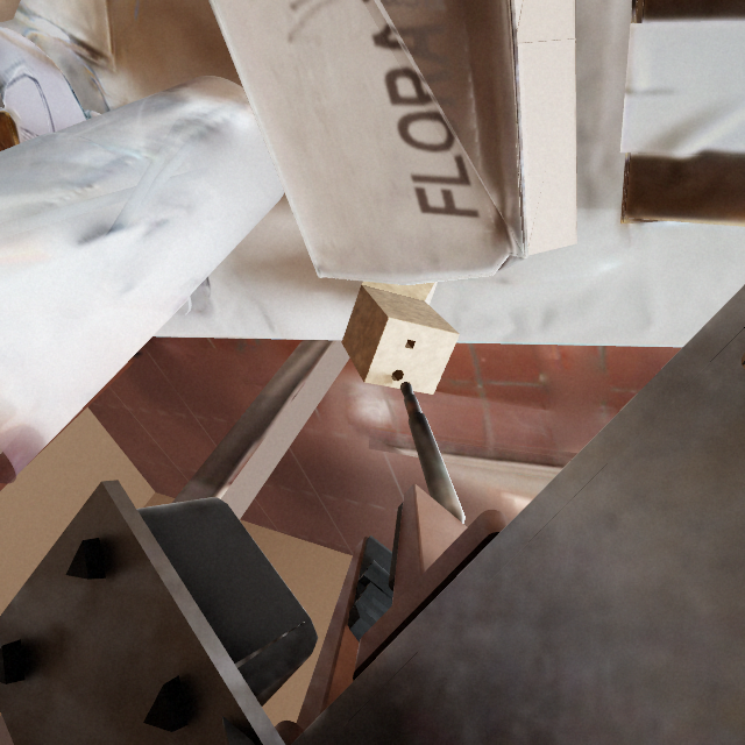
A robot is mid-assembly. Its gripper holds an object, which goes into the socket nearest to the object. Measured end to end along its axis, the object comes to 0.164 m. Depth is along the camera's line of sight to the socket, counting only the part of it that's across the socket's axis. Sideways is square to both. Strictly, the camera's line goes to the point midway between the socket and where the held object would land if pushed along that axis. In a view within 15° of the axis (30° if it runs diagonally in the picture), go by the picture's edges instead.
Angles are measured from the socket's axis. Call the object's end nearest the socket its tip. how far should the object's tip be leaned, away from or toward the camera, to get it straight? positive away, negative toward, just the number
-17°
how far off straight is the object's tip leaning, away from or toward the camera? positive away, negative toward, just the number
+17°
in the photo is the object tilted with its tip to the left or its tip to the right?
right
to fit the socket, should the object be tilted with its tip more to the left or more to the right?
left
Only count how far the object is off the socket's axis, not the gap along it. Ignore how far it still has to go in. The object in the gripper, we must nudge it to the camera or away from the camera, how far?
To the camera, 1.8 mm.
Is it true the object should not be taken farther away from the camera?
Yes
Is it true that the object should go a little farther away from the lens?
No
